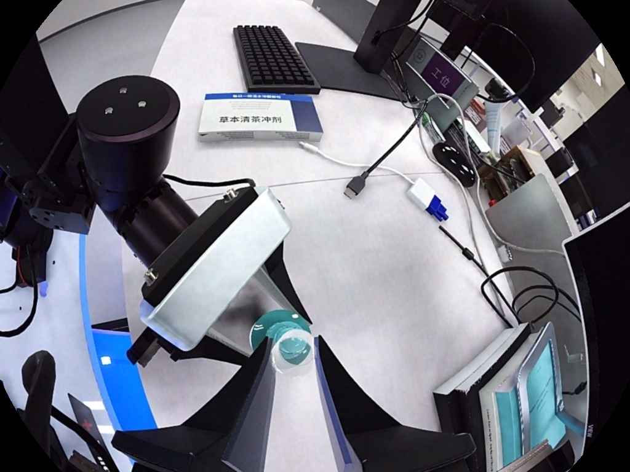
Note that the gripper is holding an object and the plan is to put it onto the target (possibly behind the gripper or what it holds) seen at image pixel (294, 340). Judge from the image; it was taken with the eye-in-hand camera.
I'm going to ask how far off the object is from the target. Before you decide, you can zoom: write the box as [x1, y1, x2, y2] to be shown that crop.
[260, 300, 360, 400]
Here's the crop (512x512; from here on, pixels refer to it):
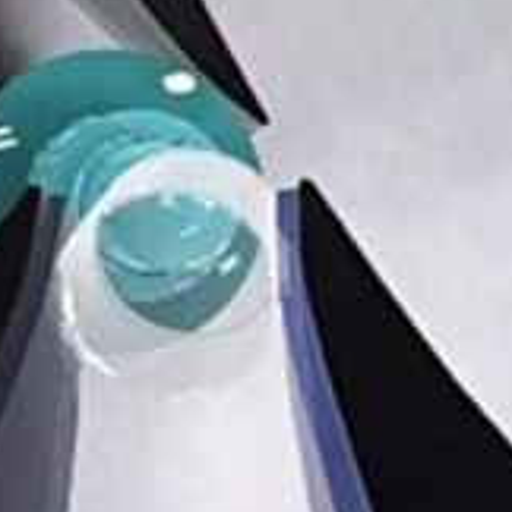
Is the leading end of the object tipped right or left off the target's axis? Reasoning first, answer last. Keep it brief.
Leading end at (191, 245)
20 mm back along its center line: (173, 286)
If it were straight, that would be at (237, 257)
The difference has a component of 61.5 px left
At about 11.31 px/mm, that's 61.5 / 11.31 = 5.4 mm
Its back end leans asin(5.4 / 20) = 16° that way, so its leading end points right
Final answer: Right
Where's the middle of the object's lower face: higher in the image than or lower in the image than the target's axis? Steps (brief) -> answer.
Leading end at (191, 245), target at (177, 208)
Gap along the axis ≈ 7.4 mm
Pushed straight on, it lands at (177, 241)
Its miss has a component of 32.6 px down in the image
Scale that way ≈ 8.89 px/mm
Offset = 32.6 / 8.89 = 3.7 mm
Final answer: Lower
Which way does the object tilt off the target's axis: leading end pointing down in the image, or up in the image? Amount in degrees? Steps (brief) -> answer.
Leading end at (191, 245)
20 mm back along its center line: (173, 286)
If it were straight, that would be at (237, 257)
The difference has a component of 29.8 px down in the image
At about 11.01 px/mm, that's 29.8 / 11.01 = 2.7 mm
Its back end leans asin(2.7 / 20) = 8° that way, so its leading end points up in the image
Final answer: Up, 8°
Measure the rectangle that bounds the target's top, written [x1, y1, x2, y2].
[111, 144, 241, 273]
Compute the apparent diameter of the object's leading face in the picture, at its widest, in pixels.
201 px
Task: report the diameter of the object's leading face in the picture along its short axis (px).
187 px
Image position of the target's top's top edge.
(178, 143)
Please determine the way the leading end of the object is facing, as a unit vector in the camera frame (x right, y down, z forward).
[0.01, 0.28, 0.96]
